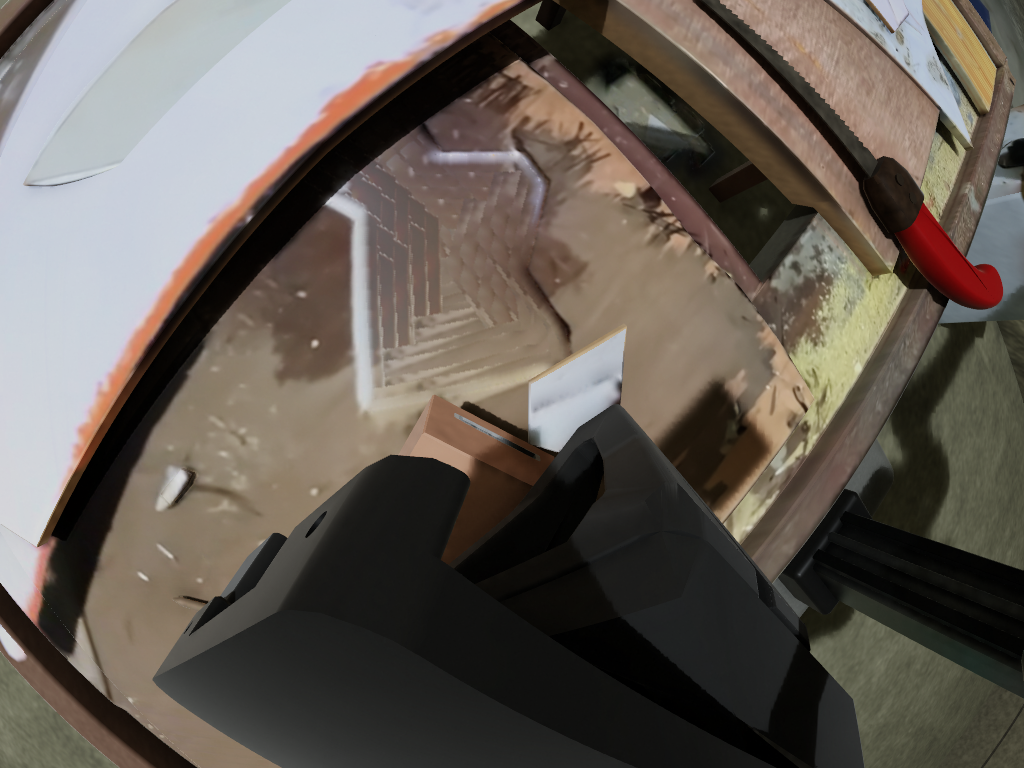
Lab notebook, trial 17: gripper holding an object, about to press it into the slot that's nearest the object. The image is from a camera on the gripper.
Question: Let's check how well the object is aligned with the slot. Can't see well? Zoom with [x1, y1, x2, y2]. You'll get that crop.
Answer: [320, 270, 660, 610]
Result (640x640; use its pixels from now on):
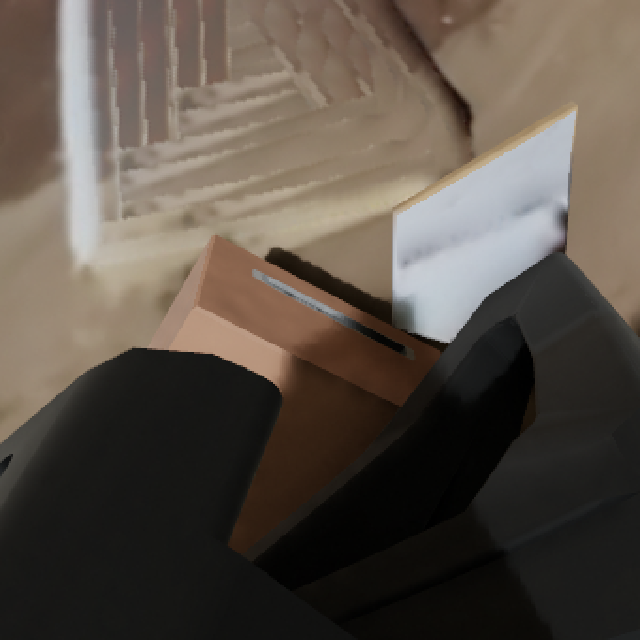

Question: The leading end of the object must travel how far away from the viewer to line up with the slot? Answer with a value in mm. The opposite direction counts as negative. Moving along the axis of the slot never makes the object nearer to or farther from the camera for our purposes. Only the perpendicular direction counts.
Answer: +4.7

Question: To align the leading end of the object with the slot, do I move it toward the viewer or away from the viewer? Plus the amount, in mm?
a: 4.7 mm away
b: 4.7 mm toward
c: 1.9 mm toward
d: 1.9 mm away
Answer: a

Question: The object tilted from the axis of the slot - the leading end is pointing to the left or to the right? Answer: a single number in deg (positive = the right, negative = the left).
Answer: +0.3
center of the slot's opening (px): (335, 315)
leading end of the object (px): (410, 336)
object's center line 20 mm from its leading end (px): (486, 226)
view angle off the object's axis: 68.5°
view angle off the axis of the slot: 66.2°
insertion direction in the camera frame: [-0.52, 0.80, 0.31]
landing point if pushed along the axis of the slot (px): (388, 367)
